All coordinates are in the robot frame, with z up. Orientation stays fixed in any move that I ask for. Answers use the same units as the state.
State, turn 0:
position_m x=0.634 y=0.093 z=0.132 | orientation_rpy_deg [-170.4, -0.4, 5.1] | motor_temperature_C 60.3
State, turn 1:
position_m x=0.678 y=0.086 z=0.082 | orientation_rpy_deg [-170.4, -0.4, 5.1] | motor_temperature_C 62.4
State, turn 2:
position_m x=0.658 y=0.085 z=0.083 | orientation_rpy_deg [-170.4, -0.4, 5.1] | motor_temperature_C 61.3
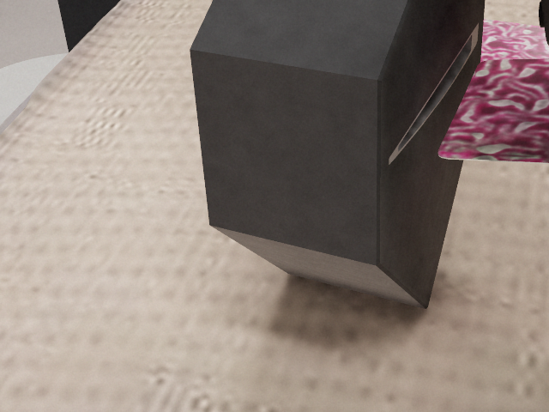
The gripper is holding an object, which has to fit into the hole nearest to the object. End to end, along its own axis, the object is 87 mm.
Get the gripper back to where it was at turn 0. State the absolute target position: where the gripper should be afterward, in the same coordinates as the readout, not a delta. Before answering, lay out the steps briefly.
Now at x=0.658 y=0.085 z=0.083
Move by x=-0.024 y=0.008 z=0.049
x: 0.658 - 0.024 = 0.634
y: 0.085 + 0.008 = 0.093
z: 0.083 + 0.049 = 0.132
Final answer: x=0.634 y=0.093 z=0.132
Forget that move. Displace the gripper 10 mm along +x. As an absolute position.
x=0.668 y=0.085 z=0.083
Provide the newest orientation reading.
[-170.4, -0.4, 5.1]
